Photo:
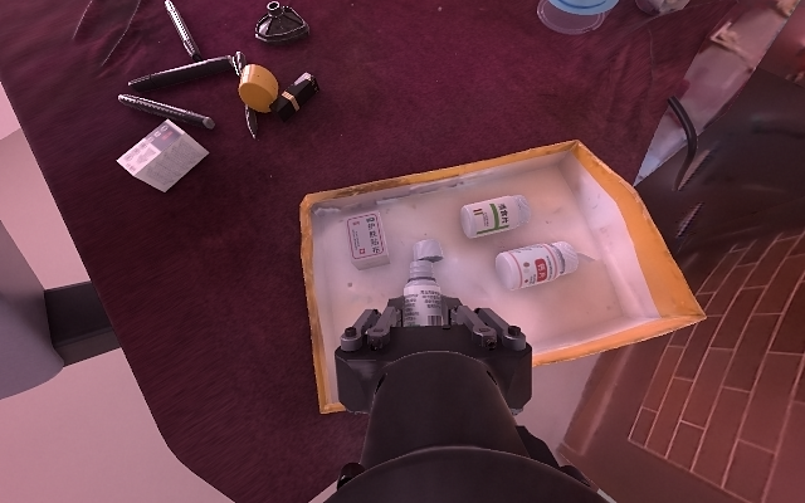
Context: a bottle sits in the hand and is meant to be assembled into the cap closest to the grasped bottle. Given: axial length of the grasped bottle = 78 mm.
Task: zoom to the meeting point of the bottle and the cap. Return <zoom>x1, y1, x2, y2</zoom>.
<zoom>360, 250, 490, 380</zoom>
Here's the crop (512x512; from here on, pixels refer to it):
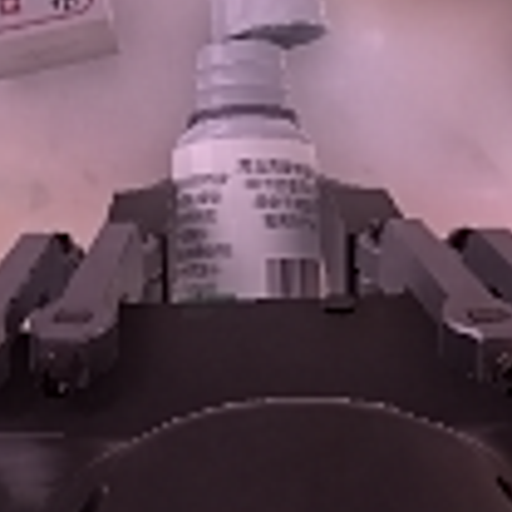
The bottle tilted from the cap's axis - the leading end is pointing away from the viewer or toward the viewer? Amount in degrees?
Away, 4°
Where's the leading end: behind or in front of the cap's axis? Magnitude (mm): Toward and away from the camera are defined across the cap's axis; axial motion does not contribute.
Hard to tell from this view: probably between 9.0 mm in front and 12.0 mm behind. A closer look or another angle would help.
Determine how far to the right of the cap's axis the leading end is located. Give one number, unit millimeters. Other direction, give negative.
-8.1
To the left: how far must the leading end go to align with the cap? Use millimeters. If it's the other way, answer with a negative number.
-8.1
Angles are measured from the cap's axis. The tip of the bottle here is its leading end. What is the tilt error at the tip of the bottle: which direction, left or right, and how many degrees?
Right, 7°
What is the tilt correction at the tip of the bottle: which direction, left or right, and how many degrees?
Left, 7°
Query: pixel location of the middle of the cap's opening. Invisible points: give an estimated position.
(271, 39)
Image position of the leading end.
(240, 53)
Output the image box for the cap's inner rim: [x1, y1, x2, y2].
[220, 23, 322, 54]
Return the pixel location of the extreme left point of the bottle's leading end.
(197, 56)
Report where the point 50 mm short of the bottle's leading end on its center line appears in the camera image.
(248, 266)
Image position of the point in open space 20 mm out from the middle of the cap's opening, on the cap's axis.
(285, 119)
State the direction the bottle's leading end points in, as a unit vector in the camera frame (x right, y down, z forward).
[-0.01, -0.94, 0.35]
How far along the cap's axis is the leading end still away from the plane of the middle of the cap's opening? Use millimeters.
3.1 mm
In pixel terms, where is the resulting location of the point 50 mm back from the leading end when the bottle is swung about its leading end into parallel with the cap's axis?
(273, 265)
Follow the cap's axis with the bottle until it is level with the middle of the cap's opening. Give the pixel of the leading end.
(238, 41)
